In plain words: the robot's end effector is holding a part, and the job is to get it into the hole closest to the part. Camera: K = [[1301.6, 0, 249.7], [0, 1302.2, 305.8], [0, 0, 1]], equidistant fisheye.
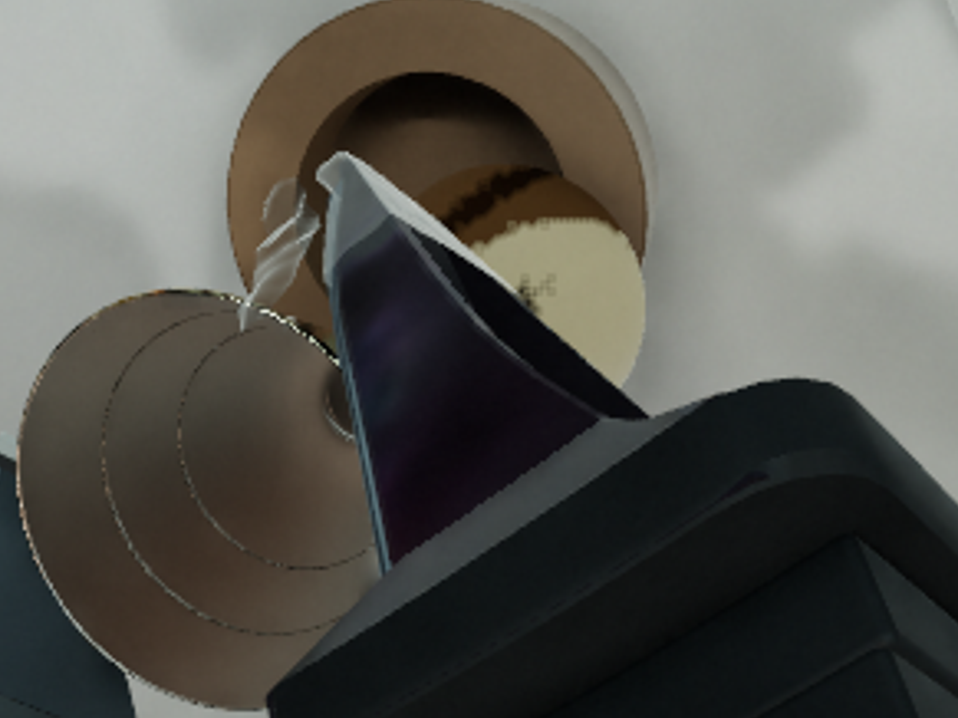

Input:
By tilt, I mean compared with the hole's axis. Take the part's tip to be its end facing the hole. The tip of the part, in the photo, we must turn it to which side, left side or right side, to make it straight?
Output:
left
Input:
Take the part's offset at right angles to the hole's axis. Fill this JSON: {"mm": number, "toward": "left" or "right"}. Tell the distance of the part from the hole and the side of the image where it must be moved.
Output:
{"mm": 16, "toward": "left"}
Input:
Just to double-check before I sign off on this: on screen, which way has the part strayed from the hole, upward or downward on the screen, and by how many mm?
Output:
Downward, 16 mm
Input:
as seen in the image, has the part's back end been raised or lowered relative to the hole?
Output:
it's been raised.
